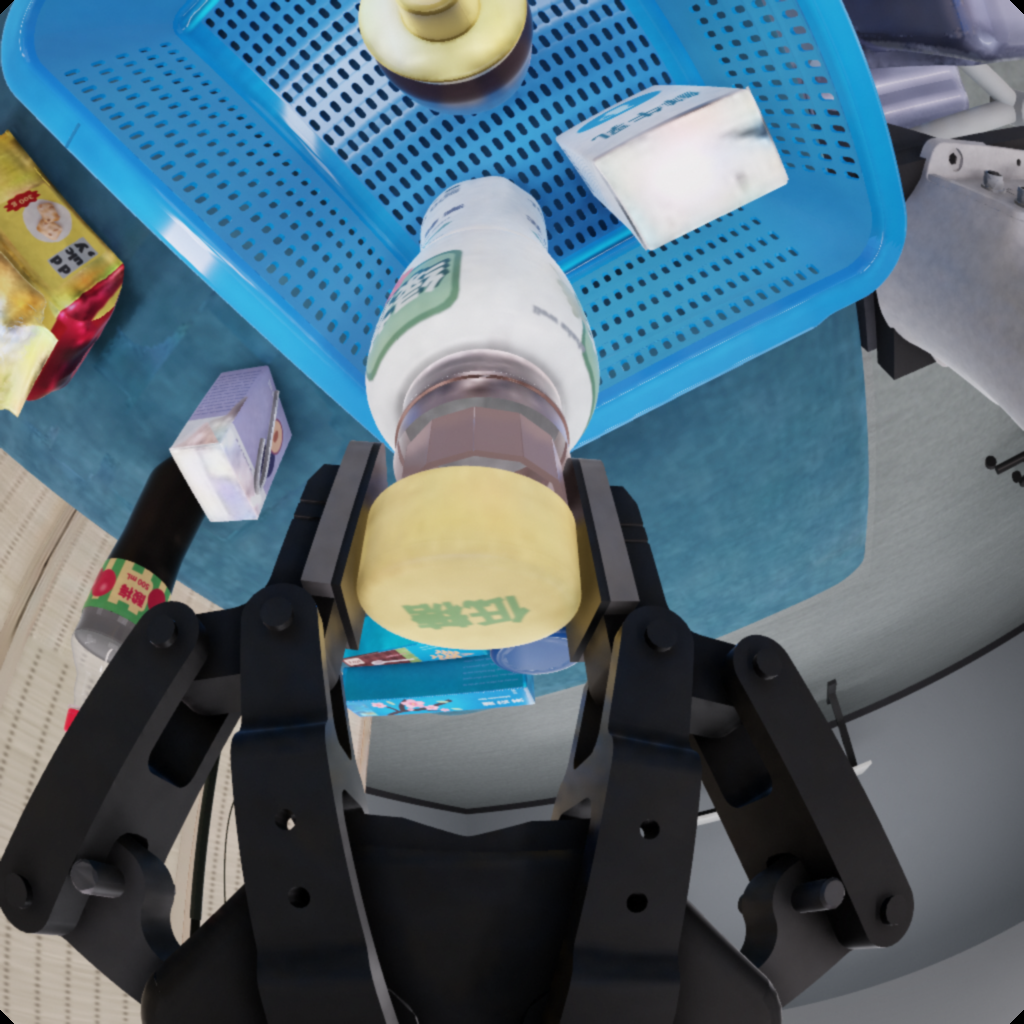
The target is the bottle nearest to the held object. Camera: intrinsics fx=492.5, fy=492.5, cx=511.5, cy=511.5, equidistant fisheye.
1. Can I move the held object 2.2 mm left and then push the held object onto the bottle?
Not yet. That move goes the wrong way. Tilt the held object's tail end 6° toward the camera, pivoting on its leading end. Shift the held object 2.2 mm right. Then guide it straight on.
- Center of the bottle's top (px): [482, 516]
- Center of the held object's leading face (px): [471, 534]
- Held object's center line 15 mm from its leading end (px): [468, 604]
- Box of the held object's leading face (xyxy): [368, 464, 575, 583]
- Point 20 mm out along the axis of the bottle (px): [483, 600]
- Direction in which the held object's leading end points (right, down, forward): [-0.01, -0.80, 0.59]
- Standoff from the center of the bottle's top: 4.6 mm
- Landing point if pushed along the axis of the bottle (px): [471, 516]
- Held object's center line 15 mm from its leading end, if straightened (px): [470, 599]
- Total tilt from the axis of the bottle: 6°
